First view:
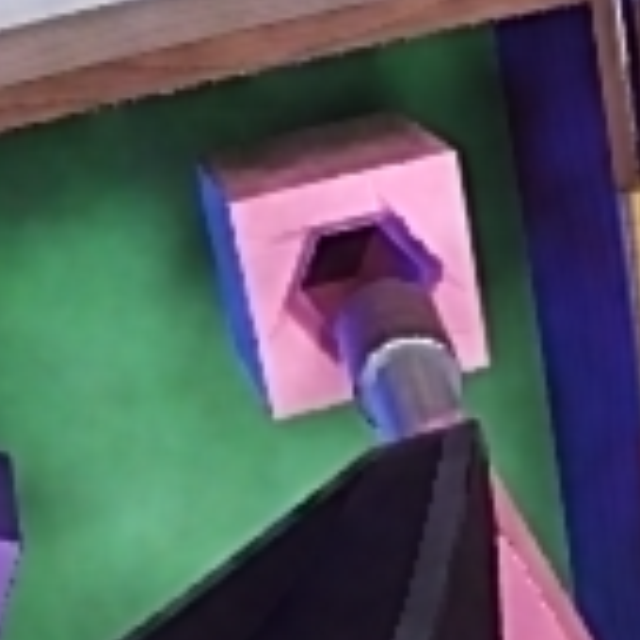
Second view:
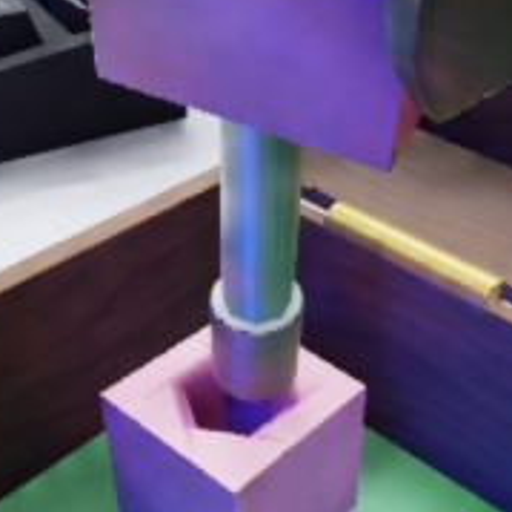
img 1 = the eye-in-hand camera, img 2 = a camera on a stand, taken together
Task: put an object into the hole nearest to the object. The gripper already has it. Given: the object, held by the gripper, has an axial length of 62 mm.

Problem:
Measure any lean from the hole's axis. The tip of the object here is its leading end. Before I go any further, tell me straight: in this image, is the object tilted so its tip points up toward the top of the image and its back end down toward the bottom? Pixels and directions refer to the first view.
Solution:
Yes

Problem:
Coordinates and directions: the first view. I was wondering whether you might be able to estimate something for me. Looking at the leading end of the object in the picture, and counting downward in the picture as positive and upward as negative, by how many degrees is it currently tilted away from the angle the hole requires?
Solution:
-10°

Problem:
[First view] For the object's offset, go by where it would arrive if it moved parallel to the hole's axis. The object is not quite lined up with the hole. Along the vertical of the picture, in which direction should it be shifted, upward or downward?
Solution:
Upward

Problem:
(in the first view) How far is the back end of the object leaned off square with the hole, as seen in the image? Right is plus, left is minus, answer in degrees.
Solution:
-5°

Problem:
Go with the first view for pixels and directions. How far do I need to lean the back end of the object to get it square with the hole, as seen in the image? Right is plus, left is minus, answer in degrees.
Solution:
5°

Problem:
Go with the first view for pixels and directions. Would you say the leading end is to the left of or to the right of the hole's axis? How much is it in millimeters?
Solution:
Right, 1.4 mm

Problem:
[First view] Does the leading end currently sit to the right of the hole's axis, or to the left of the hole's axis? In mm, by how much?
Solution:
Right, 1.4 mm
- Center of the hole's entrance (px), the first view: (363, 287)
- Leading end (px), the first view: (387, 324)
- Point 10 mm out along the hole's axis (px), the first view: (385, 313)
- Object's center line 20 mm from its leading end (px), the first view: (421, 418)
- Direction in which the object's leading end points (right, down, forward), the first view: [-0.14, -0.54, 0.83]
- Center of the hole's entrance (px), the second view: (235, 389)
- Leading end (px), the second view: (254, 367)
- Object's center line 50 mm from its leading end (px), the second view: (266, 39)
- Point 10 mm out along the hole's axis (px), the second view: (233, 334)
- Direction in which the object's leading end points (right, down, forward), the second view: [-0.12, 0.66, 0.74]
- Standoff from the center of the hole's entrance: 5.4 mm
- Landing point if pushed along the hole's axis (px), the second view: (255, 396)
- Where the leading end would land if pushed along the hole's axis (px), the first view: (375, 309)

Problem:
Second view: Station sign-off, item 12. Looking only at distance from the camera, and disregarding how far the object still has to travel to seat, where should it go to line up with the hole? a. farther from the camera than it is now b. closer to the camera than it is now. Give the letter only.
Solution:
a

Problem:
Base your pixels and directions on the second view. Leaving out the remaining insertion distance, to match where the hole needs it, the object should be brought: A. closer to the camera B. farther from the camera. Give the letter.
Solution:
B

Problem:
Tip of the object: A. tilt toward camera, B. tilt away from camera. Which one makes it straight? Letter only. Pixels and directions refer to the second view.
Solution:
A

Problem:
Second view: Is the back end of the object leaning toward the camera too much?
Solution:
Yes
